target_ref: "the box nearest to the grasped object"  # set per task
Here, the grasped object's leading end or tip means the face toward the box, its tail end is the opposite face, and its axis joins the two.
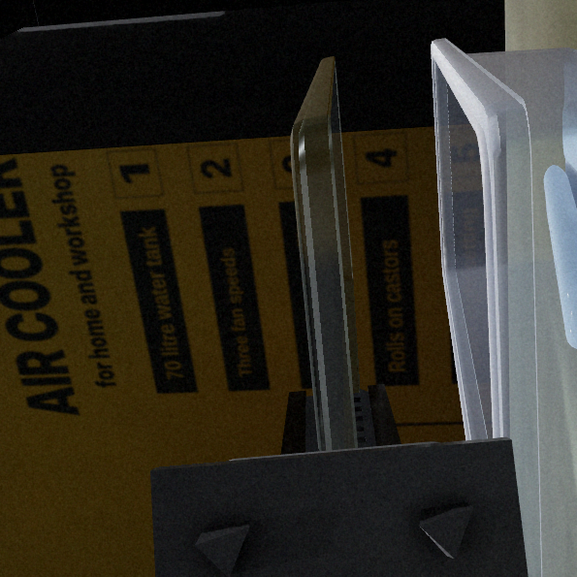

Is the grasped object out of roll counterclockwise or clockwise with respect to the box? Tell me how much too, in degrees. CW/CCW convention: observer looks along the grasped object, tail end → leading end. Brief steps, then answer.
Across its leading end, its midline runs from (333, 71) to (360, 394)
Matched to the box, that would run from (333, 71) to (360, 393)
So it's rolled about 1° counterclockwise
Answer: 1° counterclockwise
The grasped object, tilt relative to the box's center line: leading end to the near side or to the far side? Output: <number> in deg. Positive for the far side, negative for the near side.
4
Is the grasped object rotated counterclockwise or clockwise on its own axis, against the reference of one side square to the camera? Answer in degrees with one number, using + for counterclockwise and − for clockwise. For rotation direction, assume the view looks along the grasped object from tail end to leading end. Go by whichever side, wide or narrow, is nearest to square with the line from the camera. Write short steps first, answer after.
Across its leading end, its midline runs from (333, 71) to (360, 394)
Square to the camera, that would run from (334, 74) to (361, 407)
So it's rolled about 15° clockwise
Answer: -15
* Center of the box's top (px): (452, 236)
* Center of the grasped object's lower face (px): (347, 239)
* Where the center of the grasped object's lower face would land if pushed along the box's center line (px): (451, 234)
